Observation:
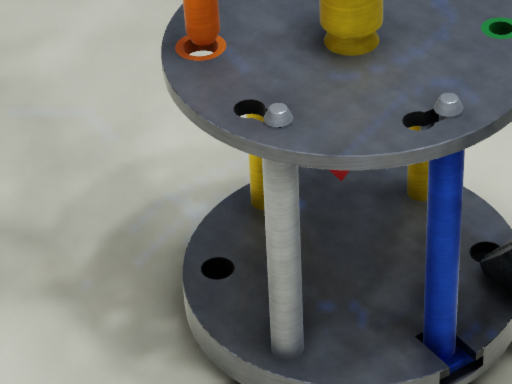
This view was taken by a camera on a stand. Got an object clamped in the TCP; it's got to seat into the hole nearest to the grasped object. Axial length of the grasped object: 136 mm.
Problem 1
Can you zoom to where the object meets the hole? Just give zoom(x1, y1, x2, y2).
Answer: zoom(140, 0, 240, 100)
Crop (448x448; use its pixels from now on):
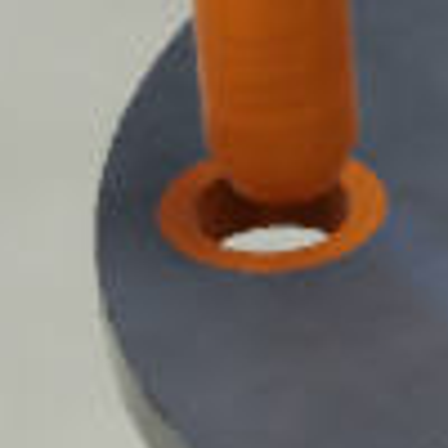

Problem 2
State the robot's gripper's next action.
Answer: Move the object 1.2 mm to the left and 2.6 mm further from the camera. Then slide it straight in.

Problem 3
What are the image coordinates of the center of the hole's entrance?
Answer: [272, 208]

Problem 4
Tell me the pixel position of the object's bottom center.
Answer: [285, 174]

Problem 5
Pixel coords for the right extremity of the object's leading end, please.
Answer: [348, 168]

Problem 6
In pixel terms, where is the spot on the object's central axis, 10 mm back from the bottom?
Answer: [276, 65]

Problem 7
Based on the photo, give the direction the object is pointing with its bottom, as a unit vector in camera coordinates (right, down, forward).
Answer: [0.05, 0.78, 0.63]

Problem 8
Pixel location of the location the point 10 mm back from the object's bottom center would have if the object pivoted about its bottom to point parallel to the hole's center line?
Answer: [277, 64]

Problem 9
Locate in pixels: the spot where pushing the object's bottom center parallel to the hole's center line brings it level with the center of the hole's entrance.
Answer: [289, 224]

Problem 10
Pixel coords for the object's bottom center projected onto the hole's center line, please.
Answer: [268, 157]
